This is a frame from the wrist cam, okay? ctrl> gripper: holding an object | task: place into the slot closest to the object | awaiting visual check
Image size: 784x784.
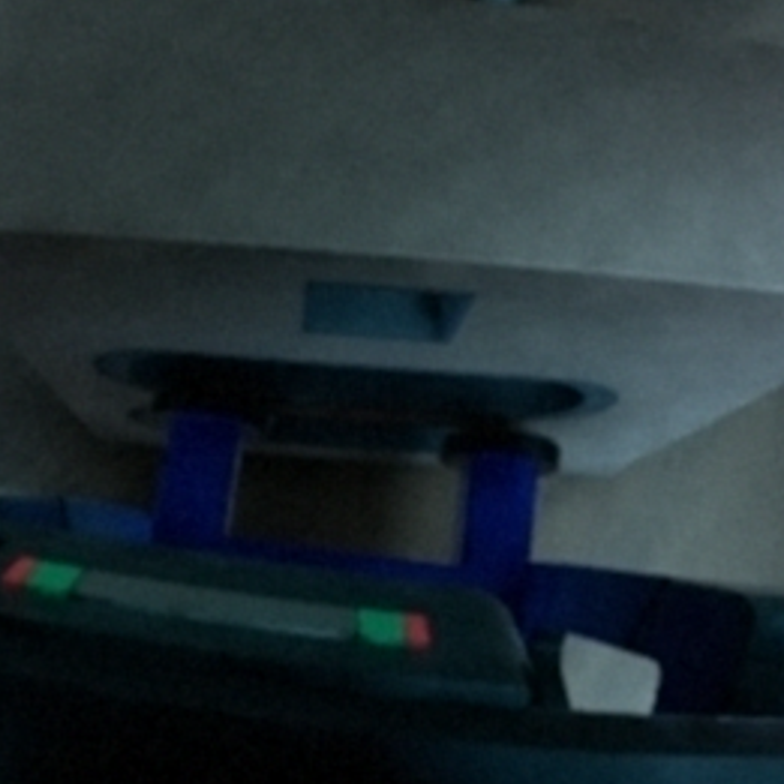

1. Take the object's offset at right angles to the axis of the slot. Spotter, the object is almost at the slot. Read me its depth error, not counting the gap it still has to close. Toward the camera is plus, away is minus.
-12 mm
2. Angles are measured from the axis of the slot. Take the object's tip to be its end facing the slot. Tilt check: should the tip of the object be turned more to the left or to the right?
left
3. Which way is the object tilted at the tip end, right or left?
Right
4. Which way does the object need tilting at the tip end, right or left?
Left
